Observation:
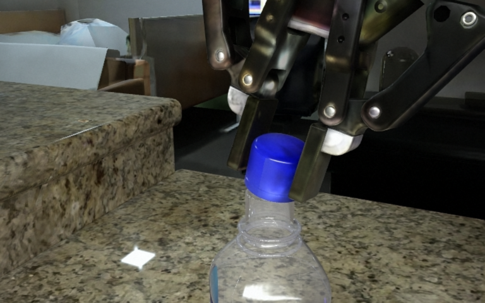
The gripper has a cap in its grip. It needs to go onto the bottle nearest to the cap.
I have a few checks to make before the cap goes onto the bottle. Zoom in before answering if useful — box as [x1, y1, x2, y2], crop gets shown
[210, 110, 330, 230]
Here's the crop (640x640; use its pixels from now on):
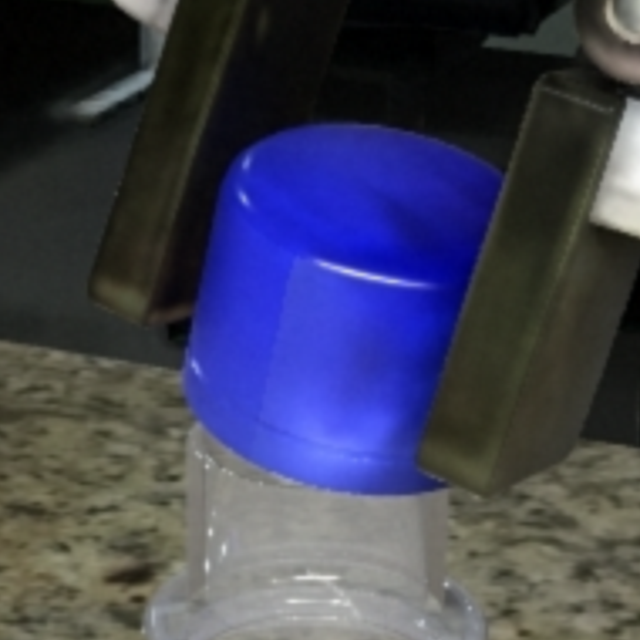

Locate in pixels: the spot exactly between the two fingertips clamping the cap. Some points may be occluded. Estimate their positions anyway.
(327, 381)

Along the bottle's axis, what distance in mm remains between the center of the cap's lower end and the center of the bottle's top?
4.6 mm

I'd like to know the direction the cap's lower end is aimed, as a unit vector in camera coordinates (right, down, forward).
[-0.15, 0.87, 0.48]

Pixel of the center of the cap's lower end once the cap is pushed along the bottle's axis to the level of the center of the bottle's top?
(341, 447)

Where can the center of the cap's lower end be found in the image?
(342, 402)

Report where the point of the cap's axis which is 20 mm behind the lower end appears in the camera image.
(382, 219)

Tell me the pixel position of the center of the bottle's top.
(318, 441)

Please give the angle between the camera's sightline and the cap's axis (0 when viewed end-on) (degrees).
58°

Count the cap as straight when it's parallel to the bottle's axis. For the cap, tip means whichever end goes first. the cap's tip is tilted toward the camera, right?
no

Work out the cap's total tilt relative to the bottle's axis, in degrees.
14°
